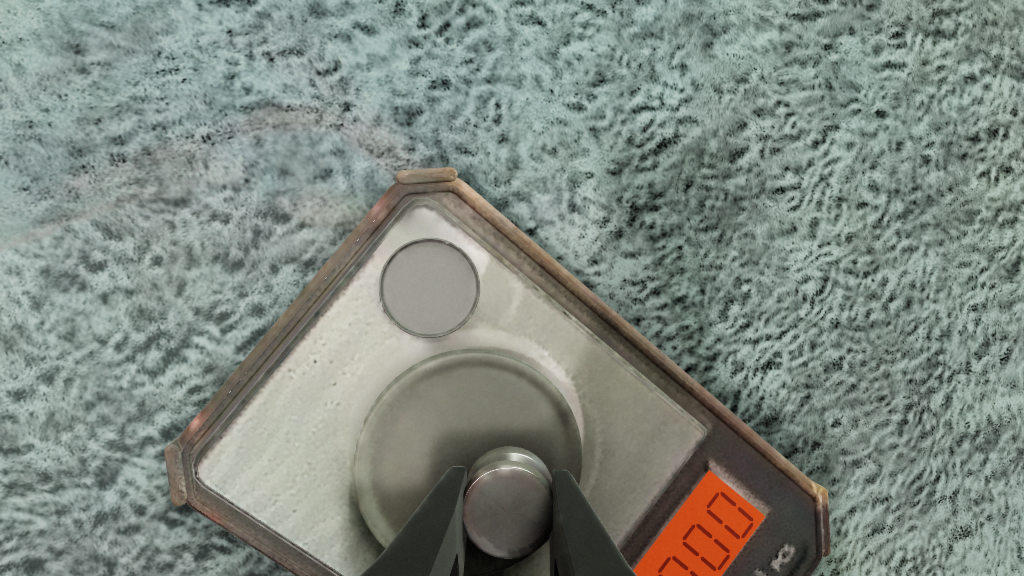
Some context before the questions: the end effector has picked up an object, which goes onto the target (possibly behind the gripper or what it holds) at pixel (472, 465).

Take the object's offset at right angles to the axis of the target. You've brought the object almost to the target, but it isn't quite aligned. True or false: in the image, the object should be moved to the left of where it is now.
True
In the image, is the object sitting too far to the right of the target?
Yes
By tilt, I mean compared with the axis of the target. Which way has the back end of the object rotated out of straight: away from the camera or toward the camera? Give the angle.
Toward the camera, 5°
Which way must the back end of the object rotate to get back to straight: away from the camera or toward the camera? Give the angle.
Away from the camera, 5°
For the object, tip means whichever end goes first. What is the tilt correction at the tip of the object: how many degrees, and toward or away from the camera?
5° toward the camera
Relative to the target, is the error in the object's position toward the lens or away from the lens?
Away from the lens
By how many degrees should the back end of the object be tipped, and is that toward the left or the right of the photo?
11°, toward the right.
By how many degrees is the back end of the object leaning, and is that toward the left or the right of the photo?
11°, toward the left.
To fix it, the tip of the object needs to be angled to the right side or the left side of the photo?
It needs to be angled to the left side.
